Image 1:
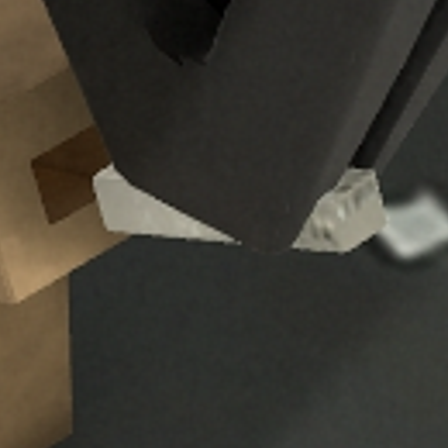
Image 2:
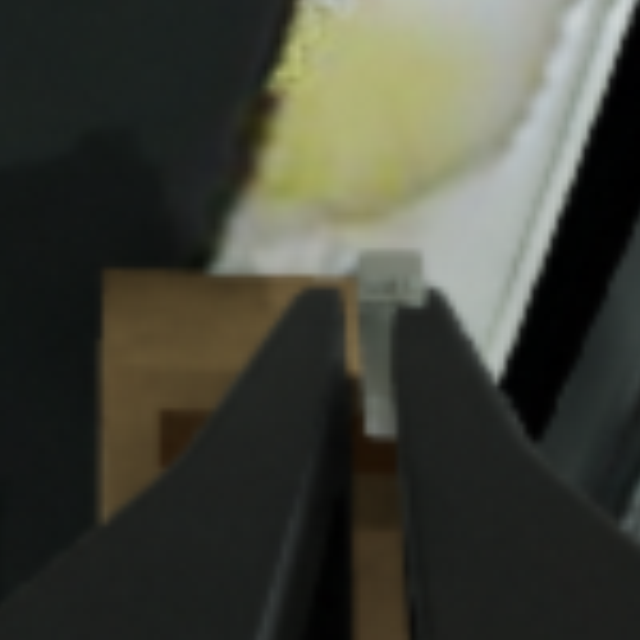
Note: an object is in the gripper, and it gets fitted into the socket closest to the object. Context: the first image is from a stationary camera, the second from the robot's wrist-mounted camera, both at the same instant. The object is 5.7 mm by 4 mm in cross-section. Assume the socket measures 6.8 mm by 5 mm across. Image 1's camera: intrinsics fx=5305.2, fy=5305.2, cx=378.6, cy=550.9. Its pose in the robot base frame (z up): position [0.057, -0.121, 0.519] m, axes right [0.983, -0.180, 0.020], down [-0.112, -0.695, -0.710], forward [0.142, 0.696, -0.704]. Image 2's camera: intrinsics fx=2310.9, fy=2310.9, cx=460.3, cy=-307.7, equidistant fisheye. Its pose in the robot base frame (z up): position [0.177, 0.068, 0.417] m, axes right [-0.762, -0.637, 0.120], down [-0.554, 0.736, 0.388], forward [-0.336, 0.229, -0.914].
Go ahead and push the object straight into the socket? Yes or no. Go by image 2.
No. Tilt the object's back end 9° right, pivoting on its leading end. Then guide it straight in.
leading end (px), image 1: (122, 186)
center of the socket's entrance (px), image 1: (76, 172)
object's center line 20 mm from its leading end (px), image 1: (344, 211)
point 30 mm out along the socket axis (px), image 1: (359, 237)
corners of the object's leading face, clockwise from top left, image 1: (87, 178), (142, 141), (156, 194), (102, 231)
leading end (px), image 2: (403, 414)
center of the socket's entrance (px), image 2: (396, 445)
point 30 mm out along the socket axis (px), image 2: (450, 253)
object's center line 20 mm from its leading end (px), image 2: (392, 284)
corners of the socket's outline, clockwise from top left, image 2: (351, 415), (438, 417), (441, 475), (353, 473)
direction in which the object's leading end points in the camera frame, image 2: [0.02, 0.70, 0.71]
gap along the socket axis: 4.9 mm
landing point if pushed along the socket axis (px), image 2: (395, 441)
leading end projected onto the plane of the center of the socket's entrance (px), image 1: (78, 176)
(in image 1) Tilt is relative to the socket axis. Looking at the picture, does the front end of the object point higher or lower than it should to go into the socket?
lower
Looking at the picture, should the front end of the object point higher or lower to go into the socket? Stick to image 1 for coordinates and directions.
higher
